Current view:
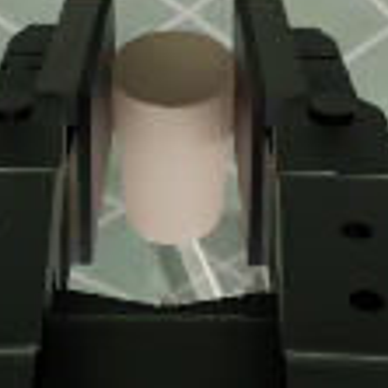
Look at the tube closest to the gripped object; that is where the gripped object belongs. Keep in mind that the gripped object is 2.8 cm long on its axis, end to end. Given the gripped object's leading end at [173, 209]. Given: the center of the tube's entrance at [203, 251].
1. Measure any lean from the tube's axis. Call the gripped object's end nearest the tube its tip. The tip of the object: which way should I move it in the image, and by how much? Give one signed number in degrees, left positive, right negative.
-16°
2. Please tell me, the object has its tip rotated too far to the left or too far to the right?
Too far to the left.
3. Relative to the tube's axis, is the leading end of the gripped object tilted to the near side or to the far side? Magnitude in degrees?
7° to the near side
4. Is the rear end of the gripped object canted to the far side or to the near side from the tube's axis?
far side
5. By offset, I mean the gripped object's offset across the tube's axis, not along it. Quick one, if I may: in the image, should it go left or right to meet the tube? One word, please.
right
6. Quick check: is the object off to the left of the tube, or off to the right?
It's off to the left.
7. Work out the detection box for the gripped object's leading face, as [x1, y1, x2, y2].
[123, 175, 222, 247]
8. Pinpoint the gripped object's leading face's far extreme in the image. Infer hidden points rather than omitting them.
[159, 176]
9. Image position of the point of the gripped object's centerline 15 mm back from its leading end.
[173, 134]
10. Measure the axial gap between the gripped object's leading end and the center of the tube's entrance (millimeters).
13
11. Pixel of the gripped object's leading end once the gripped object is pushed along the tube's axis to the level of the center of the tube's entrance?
[191, 256]
